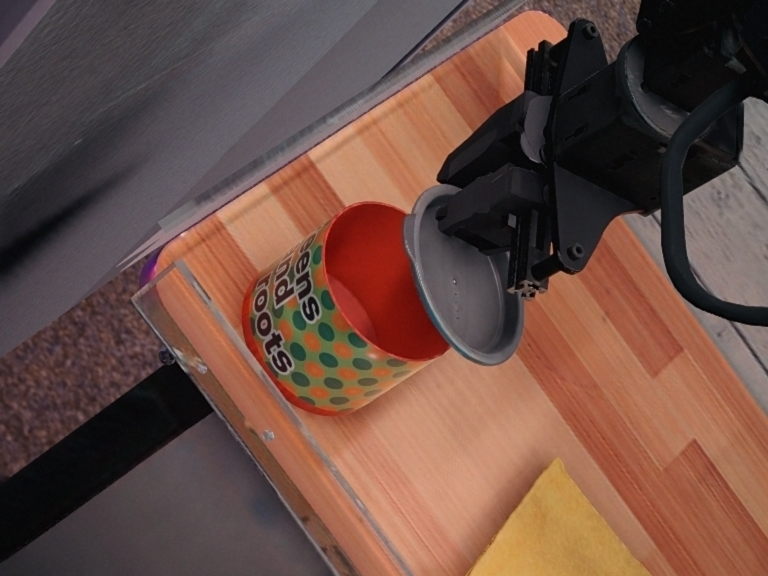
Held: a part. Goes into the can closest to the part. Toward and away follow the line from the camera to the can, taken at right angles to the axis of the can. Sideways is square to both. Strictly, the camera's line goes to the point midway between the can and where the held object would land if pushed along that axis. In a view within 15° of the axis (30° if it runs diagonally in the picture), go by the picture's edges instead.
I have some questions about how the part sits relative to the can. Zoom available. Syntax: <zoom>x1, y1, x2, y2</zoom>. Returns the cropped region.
<zoom>210, 120, 640, 550</zoom>
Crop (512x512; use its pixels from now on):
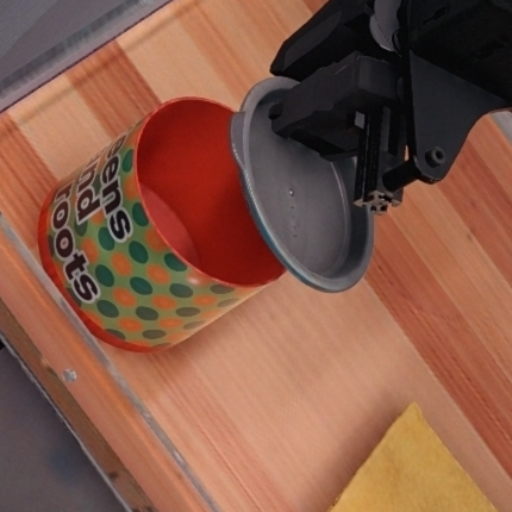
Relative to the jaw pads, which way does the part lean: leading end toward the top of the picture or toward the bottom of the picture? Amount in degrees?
down, 4°
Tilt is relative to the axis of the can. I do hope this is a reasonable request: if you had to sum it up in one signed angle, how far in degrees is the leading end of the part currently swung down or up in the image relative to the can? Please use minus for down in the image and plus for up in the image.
+12°
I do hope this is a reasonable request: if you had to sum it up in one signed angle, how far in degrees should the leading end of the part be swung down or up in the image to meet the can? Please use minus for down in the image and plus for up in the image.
-12°
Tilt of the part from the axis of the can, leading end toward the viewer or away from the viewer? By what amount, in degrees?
toward, 11°
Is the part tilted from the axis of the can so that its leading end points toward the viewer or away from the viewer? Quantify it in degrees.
toward, 11°
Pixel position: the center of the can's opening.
(220,190)
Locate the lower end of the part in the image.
(291,190)
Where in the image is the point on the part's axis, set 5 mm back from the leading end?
(305,184)
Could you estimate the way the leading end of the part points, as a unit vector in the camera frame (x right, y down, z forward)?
[-0.78, 0.30, 0.54]
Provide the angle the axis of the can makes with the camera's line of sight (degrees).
46°
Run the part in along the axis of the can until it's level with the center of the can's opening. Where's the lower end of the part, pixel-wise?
(233,229)
